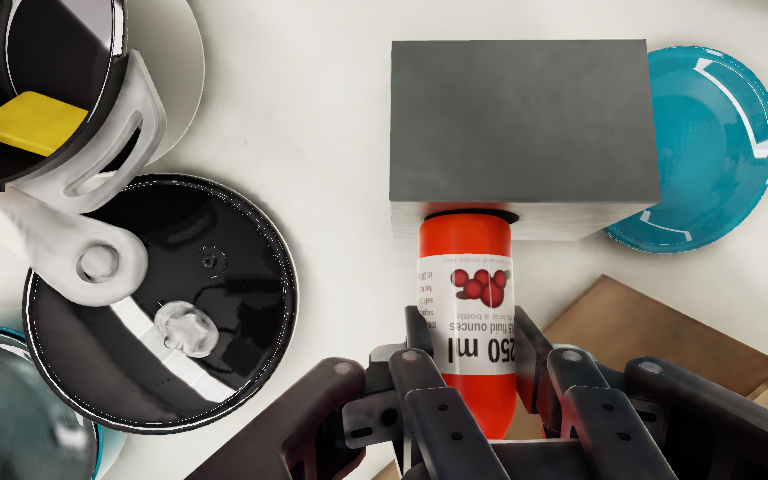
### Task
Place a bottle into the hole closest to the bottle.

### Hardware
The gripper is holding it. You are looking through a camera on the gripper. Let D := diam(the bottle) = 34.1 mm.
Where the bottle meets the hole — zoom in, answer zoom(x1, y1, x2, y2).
zoom(320, 110, 630, 420)
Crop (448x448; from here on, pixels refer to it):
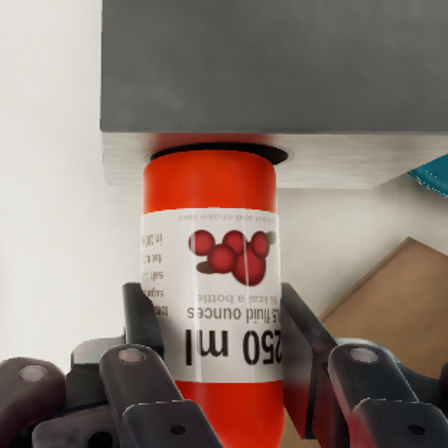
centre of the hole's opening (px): [217, 159]
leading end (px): [207, 161]
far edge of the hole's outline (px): [217, 172]
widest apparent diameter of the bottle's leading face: 125 px
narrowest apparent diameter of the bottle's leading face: 27 px
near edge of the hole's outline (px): [218, 142]
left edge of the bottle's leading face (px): [145, 163]
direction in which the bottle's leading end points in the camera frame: [0.01, -0.98, 0.18]
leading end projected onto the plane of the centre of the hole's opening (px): [207, 159]
